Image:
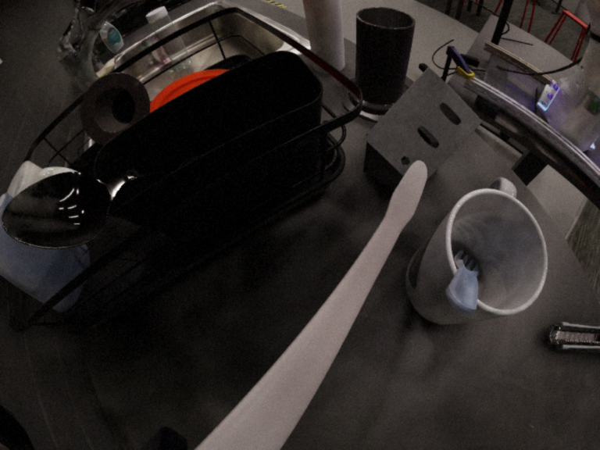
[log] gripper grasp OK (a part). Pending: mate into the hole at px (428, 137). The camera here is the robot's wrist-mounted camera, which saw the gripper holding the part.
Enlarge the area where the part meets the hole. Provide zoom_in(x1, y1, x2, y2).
zoom_in(370, 110, 500, 240)
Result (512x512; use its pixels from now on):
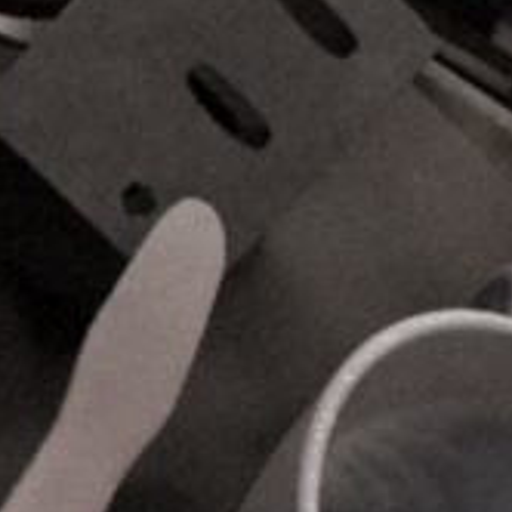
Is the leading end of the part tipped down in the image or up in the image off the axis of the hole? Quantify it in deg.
up, 14°
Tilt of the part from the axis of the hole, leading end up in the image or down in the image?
up
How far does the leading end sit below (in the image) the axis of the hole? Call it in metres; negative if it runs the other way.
0.018
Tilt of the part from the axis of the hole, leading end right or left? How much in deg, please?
right, 16°
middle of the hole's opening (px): (228, 107)
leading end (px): (208, 210)
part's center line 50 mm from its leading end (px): (152, 330)
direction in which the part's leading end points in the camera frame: [0.54, -0.51, 0.67]
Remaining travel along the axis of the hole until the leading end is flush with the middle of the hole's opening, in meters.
Can't tell exactly when looking along the axis: about 0.000 to 0.019 m. A side view would settle it.
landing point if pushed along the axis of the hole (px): (200, 203)
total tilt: 21°
